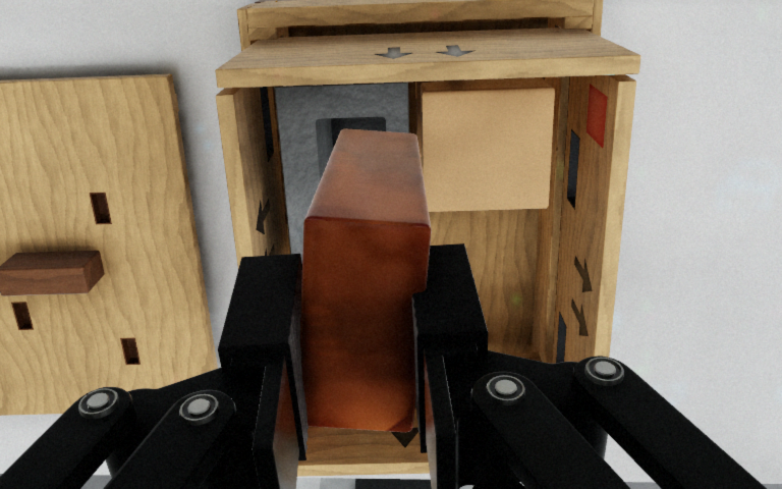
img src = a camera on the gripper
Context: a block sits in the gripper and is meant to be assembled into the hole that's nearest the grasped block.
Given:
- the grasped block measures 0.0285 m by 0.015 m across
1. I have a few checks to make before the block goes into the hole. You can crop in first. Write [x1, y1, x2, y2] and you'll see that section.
[170, 0, 630, 460]
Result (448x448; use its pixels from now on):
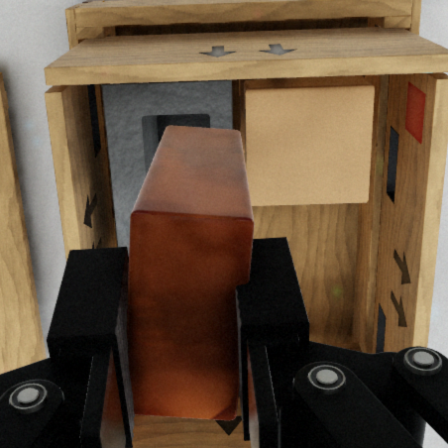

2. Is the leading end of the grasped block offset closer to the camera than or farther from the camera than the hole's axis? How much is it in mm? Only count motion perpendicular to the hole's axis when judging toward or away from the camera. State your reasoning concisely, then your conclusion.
Leading end at [199, 195], hole at [178, 175]
Gap along the axis ≈ 25.0 mm
Pushed straight in, it lands at [202, 160]
Its miss has a component of 17.5 px closer to the camera
Scale that way ≈ 3.99 px/mm
Offset = 17.5 / 3.99 = 4.4 mm
So: Closer, 4.4 mm

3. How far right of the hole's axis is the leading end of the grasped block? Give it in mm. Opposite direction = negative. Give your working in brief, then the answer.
Leading end at [199, 195], hole at [178, 175]
Gap along the axis ≈ 25.0 mm
Pushed straight in, it lands at [202, 160]
Its miss has a component of 21.0 px right
Scale that way ≈ 4.17 px/mm
Offset = 21.0 / 4.17 = 5.0 mm
So: +5.0

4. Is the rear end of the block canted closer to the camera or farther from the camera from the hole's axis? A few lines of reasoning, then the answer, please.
Leading end at [199, 195]
50 mm back along its center line: [188, 295]
If it were straight, that would be at [188, 315]
The difference has a component of 19.9 px closer to the camera
At about 6.37 px/mm, that's 19.9 / 6.37 = 3.1 mm
Its rear end leans asin(3.1 / 50) = 4° that way, so its leading end points farther from the camera
So: Closer

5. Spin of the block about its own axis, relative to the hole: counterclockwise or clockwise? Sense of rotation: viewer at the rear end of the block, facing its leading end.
Clockwise

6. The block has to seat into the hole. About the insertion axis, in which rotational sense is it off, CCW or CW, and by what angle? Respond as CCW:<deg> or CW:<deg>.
CW:6

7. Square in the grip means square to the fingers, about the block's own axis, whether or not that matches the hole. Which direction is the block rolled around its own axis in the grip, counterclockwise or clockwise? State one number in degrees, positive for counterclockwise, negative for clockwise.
-7
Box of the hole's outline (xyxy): [141, 113, 214, 232]
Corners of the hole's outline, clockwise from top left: [141, 115], [209, 113], [214, 230], [150, 232]
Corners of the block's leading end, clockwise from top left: [165, 124], [241, 129], [230, 262], [159, 257]
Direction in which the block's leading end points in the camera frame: [0.01, -0.33, 0.94]
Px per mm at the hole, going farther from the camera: 4.0
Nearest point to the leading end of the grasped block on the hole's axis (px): [172, 211]
